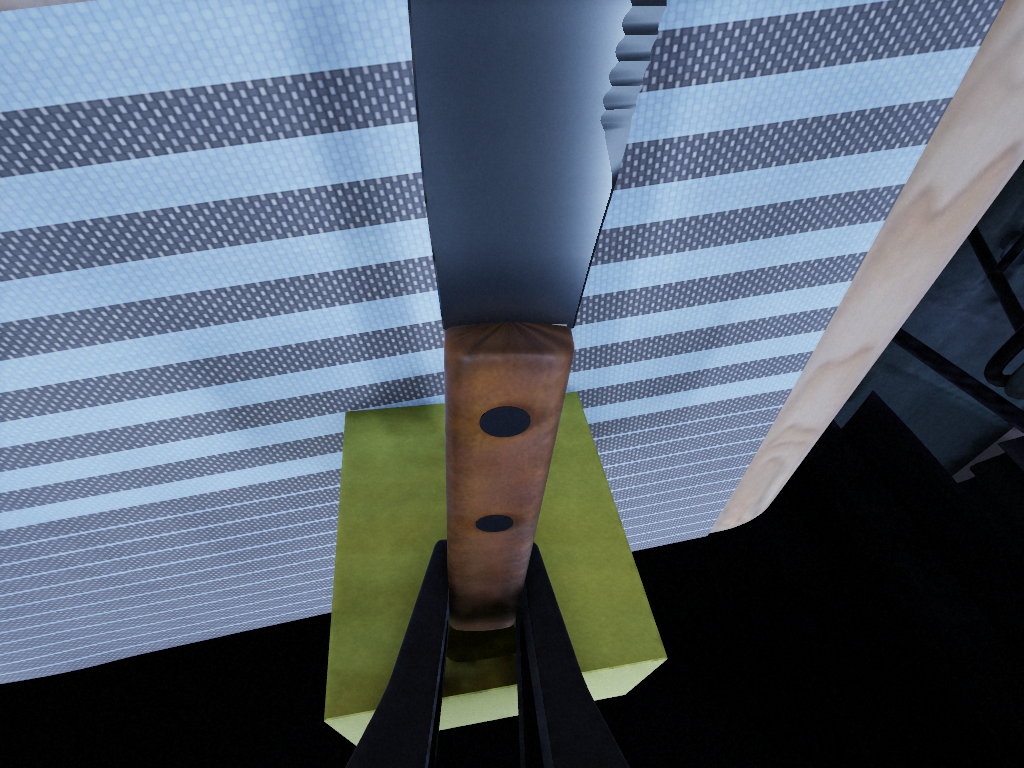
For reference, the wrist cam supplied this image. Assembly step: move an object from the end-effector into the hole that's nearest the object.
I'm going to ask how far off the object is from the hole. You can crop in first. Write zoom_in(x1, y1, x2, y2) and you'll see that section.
zoom_in(400, 500, 630, 730)
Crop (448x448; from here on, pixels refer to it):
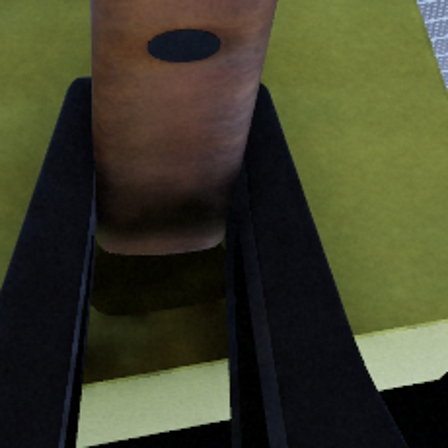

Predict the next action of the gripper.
Twist the object 6° counterclockwise, as seen from its back end. Then slide it straight in.

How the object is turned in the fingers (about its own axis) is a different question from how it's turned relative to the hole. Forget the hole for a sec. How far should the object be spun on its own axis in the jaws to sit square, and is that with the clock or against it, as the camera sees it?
2 degrees with the clock

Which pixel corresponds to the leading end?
(157, 212)

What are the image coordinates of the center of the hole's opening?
(167, 238)

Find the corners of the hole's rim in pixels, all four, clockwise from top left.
(77, 185), (238, 161), (262, 293), (87, 323)

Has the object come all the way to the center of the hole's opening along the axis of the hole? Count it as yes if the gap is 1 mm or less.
No

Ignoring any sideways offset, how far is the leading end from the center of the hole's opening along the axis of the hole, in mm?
4 mm

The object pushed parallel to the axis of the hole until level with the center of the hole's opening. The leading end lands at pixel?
(157, 221)

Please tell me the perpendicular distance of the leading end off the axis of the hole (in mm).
2 mm
